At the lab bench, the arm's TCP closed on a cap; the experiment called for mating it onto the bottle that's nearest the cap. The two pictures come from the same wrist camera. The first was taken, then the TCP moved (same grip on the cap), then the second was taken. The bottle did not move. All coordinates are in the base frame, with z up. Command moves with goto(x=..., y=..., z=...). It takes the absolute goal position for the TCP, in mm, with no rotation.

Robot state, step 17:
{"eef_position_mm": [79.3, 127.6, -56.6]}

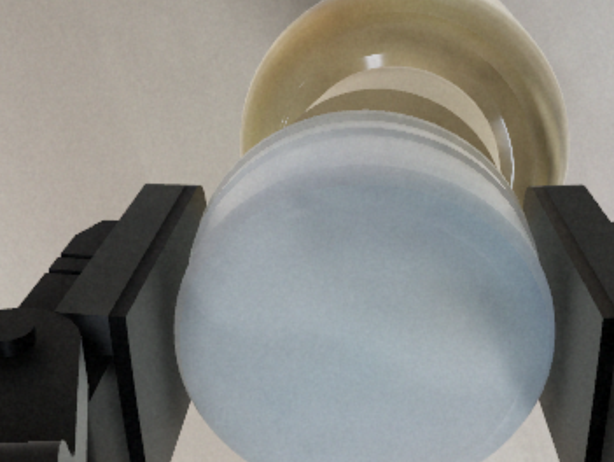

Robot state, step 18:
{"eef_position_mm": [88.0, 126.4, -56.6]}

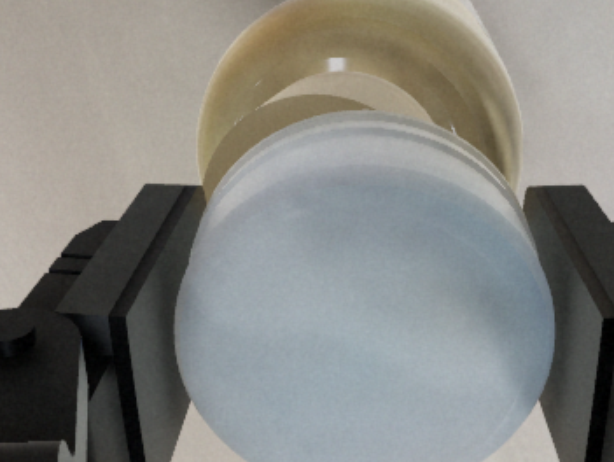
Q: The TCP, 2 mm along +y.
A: goto(x=88.0, y=128.4, z=-56.6)

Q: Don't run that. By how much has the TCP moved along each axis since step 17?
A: [8.7, -1.2, 0.0]
